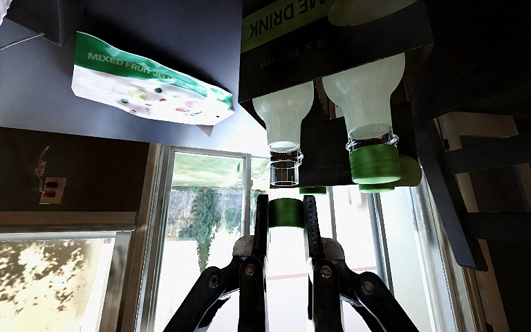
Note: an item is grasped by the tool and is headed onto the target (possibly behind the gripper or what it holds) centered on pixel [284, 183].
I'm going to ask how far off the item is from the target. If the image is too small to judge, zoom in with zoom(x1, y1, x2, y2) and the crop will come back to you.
zoom(230, 140, 330, 240)
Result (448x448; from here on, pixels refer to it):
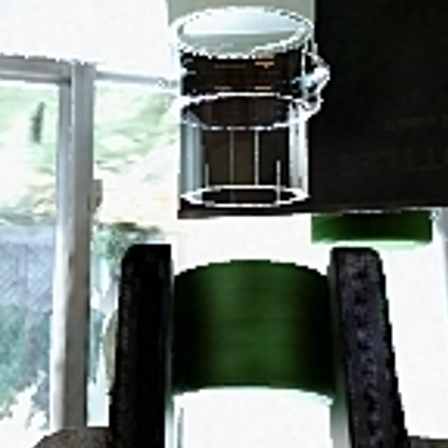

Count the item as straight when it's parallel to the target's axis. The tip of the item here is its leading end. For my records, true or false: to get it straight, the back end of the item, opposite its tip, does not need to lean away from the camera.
False

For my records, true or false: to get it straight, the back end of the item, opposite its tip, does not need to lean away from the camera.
False

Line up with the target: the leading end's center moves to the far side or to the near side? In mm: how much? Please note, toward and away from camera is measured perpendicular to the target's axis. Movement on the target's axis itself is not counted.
Can't tell exactly from this view: probably between 4.0 mm to the near side and 9.0 mm to the far side. I'd look again from closer, or from another side.
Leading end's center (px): [250, 284]
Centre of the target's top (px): [244, 196]
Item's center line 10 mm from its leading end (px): [251, 349]
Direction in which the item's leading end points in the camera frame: [0.03, -0.88, 0.47]
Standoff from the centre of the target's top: 13.6 mm
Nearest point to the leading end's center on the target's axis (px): [246, 284]
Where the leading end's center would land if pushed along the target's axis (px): [248, 197]
